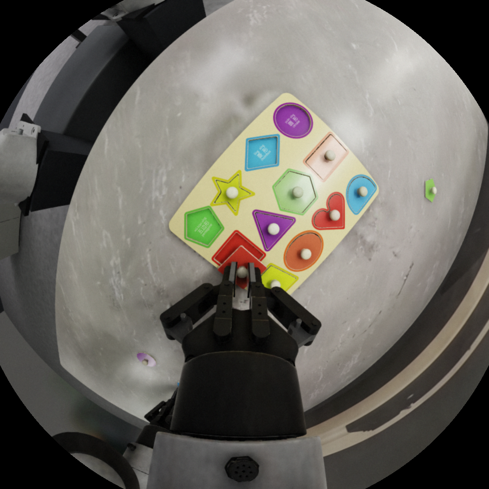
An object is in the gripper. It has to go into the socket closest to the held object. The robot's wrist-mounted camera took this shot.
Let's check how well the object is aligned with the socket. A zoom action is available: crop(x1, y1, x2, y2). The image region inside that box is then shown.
crop(200, 210, 300, 310)
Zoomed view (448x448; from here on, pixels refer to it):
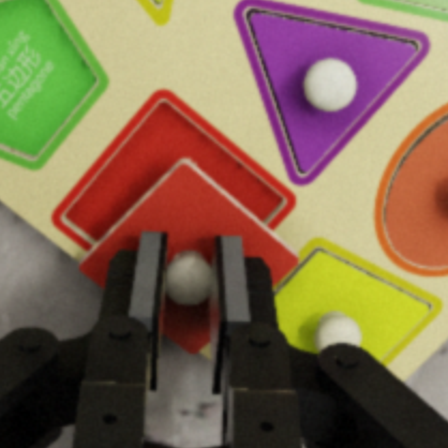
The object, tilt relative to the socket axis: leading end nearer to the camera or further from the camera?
nearer
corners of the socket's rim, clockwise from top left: (162, 97), (287, 201), (183, 313), (60, 218)
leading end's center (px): (188, 259)
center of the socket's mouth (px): (173, 210)
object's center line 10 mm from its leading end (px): (188, 278)
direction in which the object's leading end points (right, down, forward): [0.00, -0.39, 0.92]
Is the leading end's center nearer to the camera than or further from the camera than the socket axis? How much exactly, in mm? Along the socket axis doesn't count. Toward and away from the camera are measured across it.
11.5 mm further
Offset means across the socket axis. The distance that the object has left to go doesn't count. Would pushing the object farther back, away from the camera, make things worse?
Yes
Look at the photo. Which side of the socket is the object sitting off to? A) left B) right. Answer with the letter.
B
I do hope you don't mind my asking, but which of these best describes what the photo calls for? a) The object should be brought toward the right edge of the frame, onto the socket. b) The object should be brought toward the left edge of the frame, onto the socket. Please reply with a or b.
b
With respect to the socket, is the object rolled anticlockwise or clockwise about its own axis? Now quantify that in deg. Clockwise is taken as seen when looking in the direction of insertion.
2° clockwise
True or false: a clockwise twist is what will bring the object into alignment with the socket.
False
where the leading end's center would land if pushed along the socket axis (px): (188, 250)
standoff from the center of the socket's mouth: 6.0 mm
